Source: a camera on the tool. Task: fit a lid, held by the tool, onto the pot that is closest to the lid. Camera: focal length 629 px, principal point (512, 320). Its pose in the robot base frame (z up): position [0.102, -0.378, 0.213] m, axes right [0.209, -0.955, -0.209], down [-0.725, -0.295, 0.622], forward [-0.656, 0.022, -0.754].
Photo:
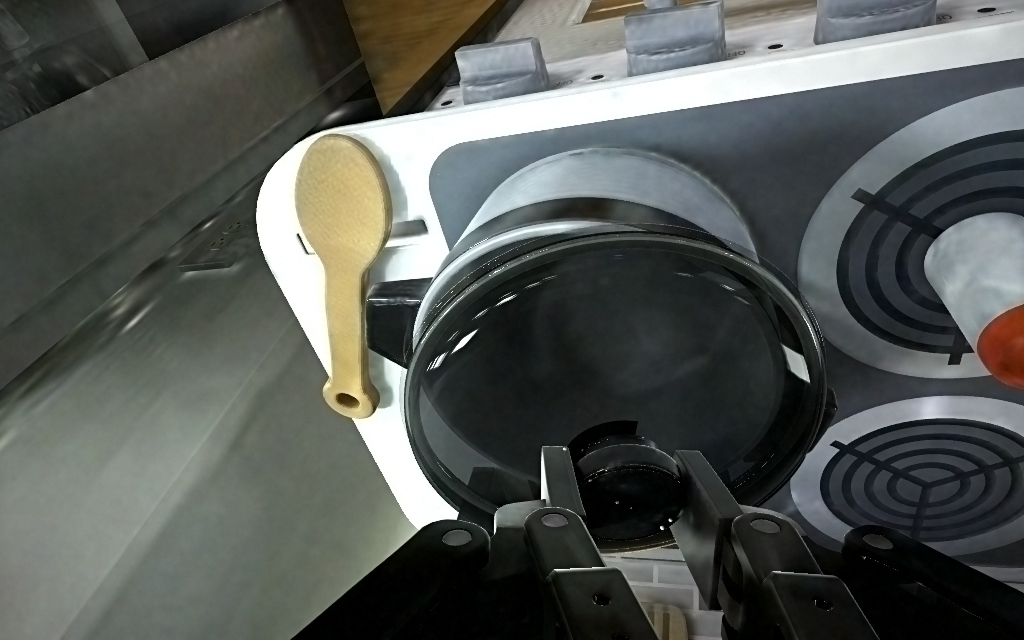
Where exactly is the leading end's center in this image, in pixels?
(608, 404)

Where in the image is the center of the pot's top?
(586, 384)

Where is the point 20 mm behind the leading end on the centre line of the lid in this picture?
(617, 457)

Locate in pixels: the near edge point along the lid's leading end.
(636, 219)

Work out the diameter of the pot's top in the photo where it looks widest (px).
377

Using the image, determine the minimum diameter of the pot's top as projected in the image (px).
268

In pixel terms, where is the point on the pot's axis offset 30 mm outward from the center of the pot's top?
(575, 453)

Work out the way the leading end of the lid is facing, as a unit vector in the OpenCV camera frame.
[-0.01, -0.60, 0.80]

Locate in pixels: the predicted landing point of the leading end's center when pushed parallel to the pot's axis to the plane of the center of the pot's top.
(615, 348)

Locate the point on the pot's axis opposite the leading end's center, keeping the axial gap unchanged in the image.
(577, 440)

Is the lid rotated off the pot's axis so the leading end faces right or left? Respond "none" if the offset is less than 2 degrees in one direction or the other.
left

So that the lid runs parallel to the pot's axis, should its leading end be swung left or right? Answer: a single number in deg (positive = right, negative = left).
+12

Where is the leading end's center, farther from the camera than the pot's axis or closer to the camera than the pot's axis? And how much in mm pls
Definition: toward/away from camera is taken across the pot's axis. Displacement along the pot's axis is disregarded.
18.2 mm closer

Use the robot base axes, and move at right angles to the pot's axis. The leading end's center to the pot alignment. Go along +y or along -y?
+y

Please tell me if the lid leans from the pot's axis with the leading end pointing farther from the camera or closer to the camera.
farther

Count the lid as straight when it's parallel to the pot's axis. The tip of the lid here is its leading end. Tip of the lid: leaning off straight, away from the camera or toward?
Away

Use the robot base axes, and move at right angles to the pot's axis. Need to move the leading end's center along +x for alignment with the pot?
no

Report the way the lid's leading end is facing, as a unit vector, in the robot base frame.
[-0.09, 0.20, -0.98]

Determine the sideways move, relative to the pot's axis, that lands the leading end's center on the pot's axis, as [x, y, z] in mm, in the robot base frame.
[-19.3, 3.7, 0.0]

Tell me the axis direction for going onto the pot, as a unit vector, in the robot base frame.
[0.00, 0.00, -1.00]

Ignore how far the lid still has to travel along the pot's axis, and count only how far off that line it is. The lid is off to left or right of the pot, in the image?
Right

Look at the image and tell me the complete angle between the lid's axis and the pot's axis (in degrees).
13
